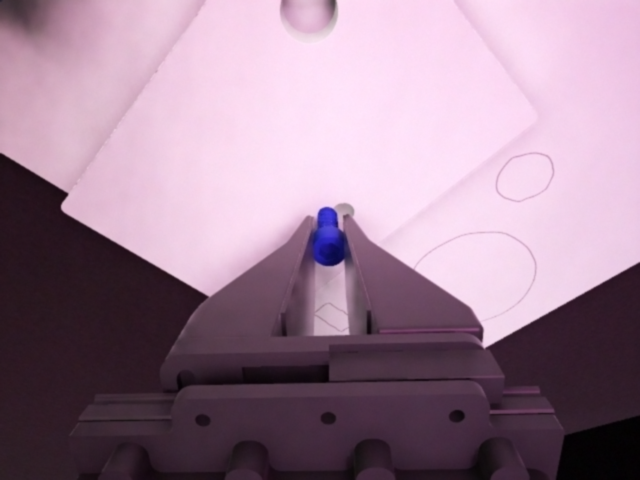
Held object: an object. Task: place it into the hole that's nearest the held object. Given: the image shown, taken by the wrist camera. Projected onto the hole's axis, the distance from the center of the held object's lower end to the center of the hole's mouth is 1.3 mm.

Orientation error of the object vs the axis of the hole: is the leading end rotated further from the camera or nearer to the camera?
Further

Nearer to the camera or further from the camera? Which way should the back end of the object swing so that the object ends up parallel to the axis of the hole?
Further

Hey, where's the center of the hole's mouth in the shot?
(343, 212)

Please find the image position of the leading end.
(327, 215)

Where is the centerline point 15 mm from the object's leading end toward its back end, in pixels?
(328, 233)

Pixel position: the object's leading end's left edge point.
(317, 216)

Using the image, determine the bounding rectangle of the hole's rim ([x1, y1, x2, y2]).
[332, 203, 354, 221]

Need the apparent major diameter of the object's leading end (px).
20

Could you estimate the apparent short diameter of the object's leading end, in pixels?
18

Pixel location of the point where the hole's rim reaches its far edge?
(343, 221)

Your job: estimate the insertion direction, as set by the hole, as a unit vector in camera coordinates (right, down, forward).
[-0.02, -0.61, 0.79]

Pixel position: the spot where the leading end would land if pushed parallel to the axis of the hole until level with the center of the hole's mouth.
(327, 213)

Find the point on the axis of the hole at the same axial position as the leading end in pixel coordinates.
(343, 214)

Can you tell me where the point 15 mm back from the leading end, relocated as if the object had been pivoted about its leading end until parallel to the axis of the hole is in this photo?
(328, 238)
